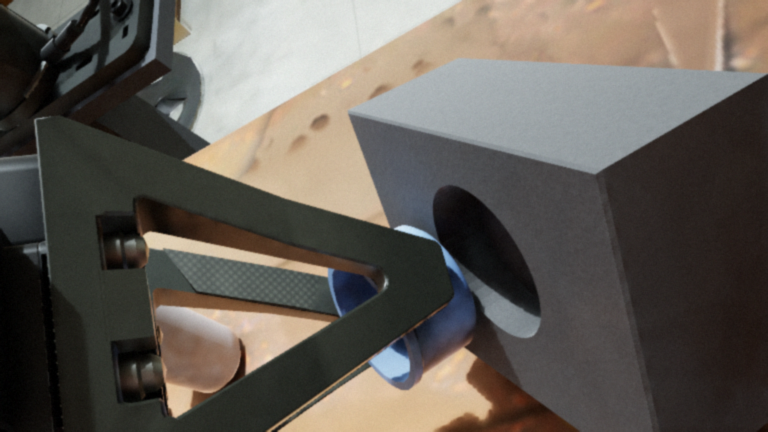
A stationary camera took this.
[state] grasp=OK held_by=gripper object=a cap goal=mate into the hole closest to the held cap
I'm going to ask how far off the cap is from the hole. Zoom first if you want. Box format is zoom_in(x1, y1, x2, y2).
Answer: zoom_in(280, 110, 580, 410)
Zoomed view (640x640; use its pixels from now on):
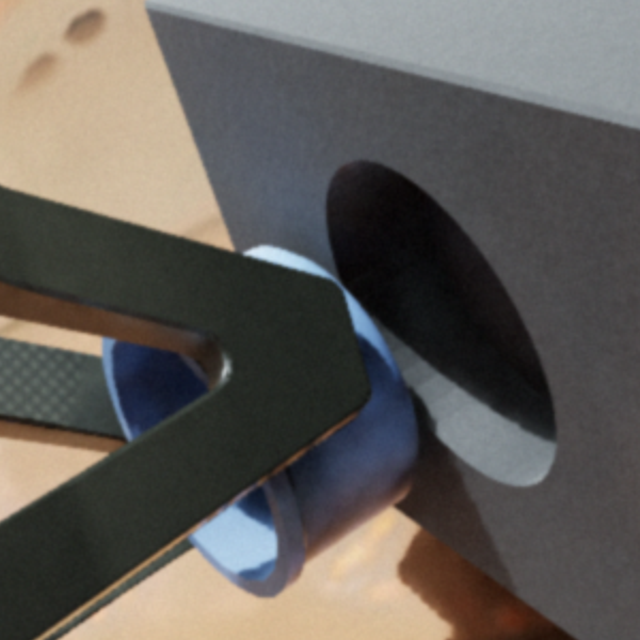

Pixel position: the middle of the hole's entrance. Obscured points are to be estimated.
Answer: (432, 324)

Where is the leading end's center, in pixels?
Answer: (333, 368)

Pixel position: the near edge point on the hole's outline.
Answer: (503, 283)

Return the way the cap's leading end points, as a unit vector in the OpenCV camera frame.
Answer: [0.80, -0.42, 0.42]

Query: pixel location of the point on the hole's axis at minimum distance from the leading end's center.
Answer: (412, 336)

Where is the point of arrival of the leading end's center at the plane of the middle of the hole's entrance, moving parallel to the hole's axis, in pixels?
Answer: (350, 358)

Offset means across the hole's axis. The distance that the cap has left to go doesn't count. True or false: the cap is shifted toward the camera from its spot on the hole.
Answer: False

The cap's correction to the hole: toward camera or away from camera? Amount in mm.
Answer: Toward camera, 25.0 mm.

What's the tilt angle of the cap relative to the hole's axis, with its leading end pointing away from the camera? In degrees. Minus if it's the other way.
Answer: 6.9

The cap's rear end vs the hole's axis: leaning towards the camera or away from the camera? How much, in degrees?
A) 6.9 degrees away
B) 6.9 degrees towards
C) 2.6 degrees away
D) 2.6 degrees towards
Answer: B
